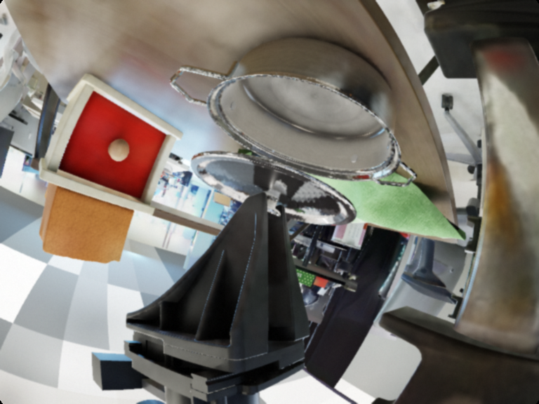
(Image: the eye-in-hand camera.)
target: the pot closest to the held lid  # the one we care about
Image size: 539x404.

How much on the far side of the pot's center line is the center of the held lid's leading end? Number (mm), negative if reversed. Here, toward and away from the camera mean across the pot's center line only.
+24
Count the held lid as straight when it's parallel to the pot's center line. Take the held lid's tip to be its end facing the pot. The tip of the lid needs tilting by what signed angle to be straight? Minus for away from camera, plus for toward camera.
+6°
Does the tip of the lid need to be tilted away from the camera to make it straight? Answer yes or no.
no
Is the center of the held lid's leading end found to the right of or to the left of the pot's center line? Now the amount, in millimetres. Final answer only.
5 mm left
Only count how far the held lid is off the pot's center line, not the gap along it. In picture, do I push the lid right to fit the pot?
Yes
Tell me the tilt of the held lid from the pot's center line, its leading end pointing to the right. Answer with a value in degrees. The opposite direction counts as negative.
-1
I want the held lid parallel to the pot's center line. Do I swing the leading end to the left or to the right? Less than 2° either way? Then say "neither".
neither
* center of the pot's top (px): [299, 142]
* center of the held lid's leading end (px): [271, 193]
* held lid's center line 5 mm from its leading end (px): [268, 201]
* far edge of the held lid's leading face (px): [267, 208]
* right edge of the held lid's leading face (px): [349, 219]
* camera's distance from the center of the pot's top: 11.6 cm
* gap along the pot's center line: 25 mm
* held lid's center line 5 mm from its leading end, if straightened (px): [268, 201]
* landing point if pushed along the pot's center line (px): [285, 153]
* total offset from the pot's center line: 24 mm
